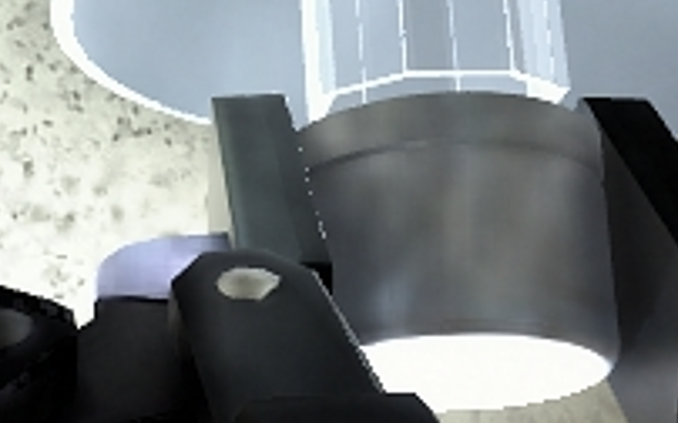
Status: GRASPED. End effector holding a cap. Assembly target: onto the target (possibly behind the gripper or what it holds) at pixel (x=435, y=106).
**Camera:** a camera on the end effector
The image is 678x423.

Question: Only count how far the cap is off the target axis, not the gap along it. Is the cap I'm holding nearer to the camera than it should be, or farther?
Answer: It's nearer than it should be.

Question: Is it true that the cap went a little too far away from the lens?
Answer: No

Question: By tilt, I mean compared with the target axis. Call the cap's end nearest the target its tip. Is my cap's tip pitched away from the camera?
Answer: Yes.

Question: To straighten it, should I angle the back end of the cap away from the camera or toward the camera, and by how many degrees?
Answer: Away from the camera, 9 degrees

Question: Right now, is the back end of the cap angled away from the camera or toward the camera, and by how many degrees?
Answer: Toward the camera, 9 degrees
